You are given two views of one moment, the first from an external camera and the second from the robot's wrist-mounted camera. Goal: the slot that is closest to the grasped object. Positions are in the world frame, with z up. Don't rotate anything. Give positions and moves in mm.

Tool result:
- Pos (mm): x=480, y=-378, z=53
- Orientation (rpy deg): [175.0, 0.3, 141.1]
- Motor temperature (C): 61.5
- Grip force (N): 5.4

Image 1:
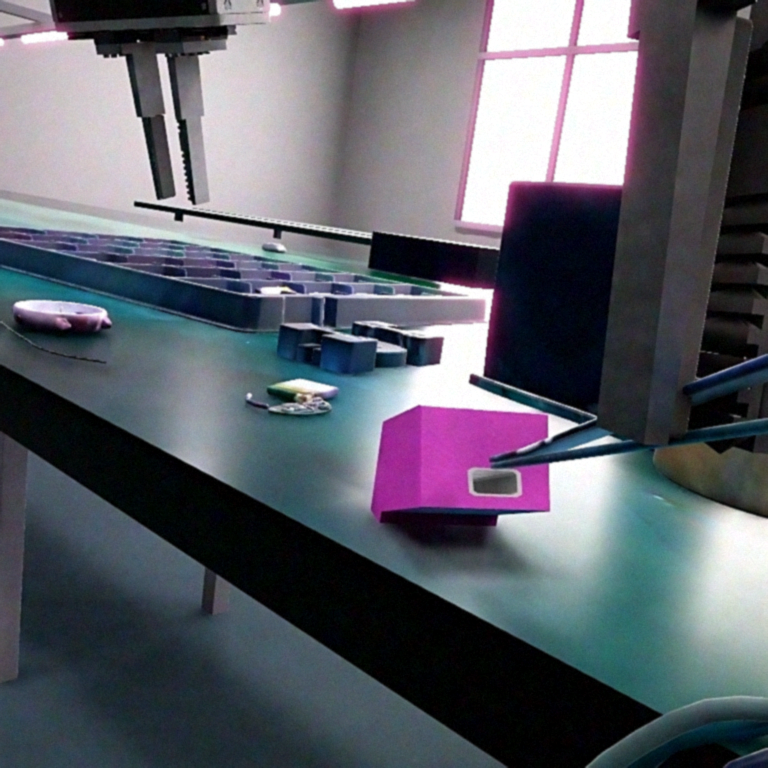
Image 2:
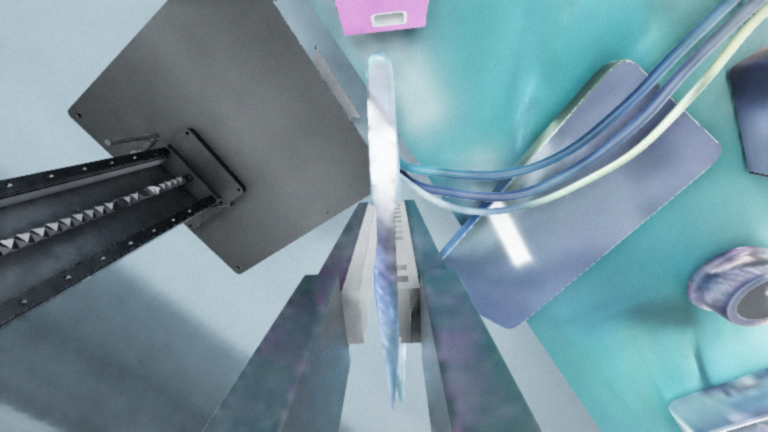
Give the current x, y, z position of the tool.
x=480, y=-378, z=53
